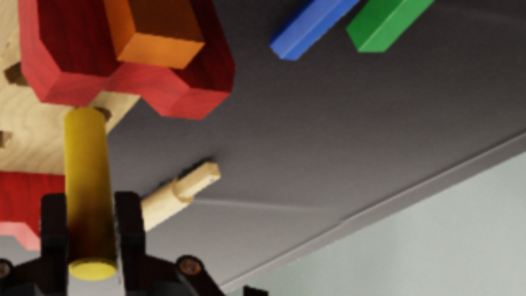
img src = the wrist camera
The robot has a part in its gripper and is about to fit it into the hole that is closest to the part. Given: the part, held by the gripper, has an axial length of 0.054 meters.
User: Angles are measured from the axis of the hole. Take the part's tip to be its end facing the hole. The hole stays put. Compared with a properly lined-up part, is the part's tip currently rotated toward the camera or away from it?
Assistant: The tip is rotated 7° away from the camera.
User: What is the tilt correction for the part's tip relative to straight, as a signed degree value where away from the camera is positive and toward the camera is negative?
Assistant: -7°
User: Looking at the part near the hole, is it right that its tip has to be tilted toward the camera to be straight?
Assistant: Yes
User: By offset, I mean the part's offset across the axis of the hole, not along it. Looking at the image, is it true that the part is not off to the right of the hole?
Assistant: Yes
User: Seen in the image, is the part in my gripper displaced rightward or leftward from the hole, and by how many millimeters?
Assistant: Leftward, 3 mm
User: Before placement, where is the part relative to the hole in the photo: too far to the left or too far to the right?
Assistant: It's too far to the left.
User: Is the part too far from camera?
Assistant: No
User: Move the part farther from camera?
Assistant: Yes
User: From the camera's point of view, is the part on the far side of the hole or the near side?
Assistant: The near side
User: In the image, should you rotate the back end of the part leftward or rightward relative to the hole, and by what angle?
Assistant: Rightward, 4°
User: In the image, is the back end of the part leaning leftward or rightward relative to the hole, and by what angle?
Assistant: Leftward, 4°
